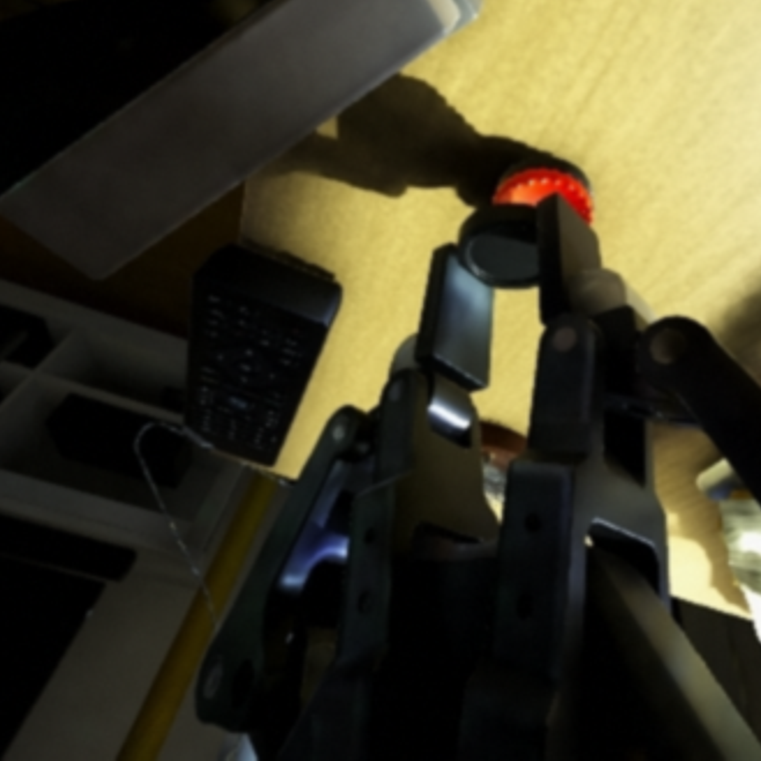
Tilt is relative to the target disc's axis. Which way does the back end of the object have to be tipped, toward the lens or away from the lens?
Toward the lens
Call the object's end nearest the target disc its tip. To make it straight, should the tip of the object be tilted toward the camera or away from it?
The tip should be tilted 8° away from the camera.
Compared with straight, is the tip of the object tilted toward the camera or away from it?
The tip is tilted 8° toward the camera.
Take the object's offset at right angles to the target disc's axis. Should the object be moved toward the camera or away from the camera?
away from the camera
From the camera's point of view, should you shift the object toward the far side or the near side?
The far side
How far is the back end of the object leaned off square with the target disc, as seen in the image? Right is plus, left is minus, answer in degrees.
3°
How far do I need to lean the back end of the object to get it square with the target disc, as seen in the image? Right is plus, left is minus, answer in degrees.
-3°
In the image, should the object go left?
No
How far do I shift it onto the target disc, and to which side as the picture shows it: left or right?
8 mm to the right
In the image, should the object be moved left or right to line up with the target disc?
Right
